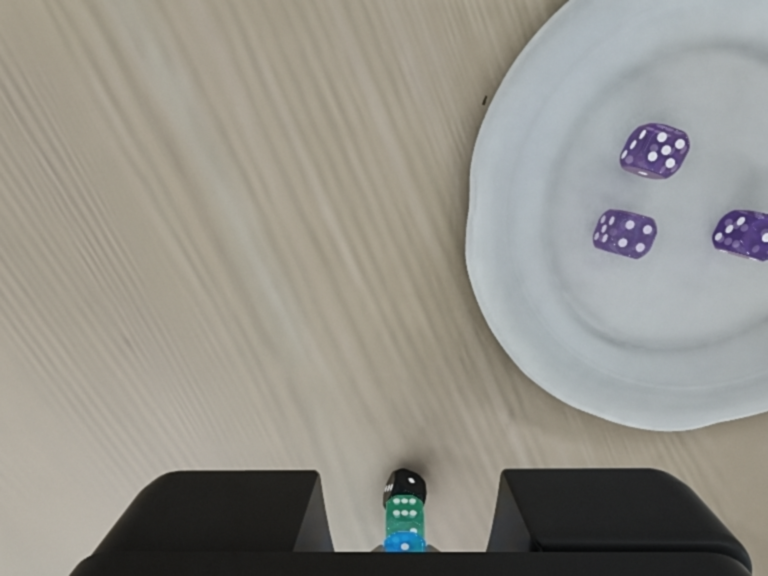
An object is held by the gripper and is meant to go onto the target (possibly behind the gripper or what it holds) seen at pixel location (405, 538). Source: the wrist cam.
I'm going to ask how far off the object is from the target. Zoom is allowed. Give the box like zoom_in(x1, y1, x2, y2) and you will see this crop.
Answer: zoom_in(350, 470, 450, 570)
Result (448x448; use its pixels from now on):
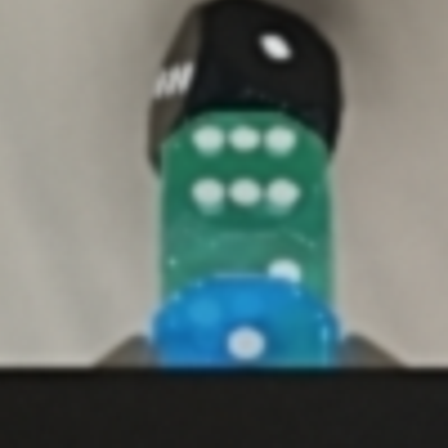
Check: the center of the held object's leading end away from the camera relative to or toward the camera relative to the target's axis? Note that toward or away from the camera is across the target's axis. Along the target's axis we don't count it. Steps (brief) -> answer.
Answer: Leading end at (245, 344), target at (247, 305)
Gap along the axis ≈ 5.4 mm
Pushed straight on, it lands at (243, 286)
Its miss has a component of 18.6 px toward the camera
Scale that way ≈ 10.59 px/mm
Offset = 18.6 / 10.59 = 1.8 mm
Answer: Toward
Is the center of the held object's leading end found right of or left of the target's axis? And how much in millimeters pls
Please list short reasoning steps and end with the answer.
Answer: Leading end at (245, 344), target at (247, 305)
Gap along the axis ≈ 5.4 mm
Pushed straight on, it lands at (243, 286)
Its miss has a component of 3.5 px left
Scale that way ≈ 12.64 px/mm
Offset = 3.5 / 12.64 = 0.3 mm
Answer: 0.3 mm left
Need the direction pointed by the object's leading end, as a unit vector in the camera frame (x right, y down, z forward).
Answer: [0.03, -0.22, 0.97]
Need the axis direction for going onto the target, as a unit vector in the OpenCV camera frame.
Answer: [0.03, -0.23, 0.97]
